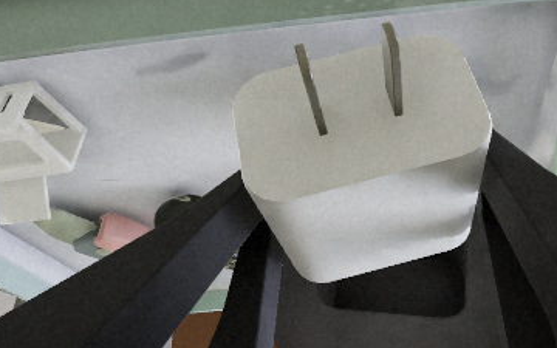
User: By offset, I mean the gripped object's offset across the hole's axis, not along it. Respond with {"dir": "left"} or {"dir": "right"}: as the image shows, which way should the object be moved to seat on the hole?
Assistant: {"dir": "right"}
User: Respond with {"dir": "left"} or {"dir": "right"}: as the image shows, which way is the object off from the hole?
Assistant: {"dir": "left"}
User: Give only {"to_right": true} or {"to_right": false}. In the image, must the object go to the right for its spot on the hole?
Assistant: {"to_right": true}
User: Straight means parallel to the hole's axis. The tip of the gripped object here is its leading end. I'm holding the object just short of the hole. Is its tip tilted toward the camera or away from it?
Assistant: Away from the camera.
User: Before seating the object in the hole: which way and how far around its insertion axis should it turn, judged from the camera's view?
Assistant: clockwise 21°
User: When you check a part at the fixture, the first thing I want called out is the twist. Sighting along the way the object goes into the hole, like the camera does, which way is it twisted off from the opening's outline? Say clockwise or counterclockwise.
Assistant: counterclockwise
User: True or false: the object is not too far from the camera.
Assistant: False
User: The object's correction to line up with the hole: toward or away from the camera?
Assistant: Toward
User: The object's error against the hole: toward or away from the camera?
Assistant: Away
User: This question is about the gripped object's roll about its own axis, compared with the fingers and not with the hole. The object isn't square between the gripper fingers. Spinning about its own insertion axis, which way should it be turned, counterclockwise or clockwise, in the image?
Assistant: clockwise
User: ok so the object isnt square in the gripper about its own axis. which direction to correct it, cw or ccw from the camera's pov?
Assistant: cw
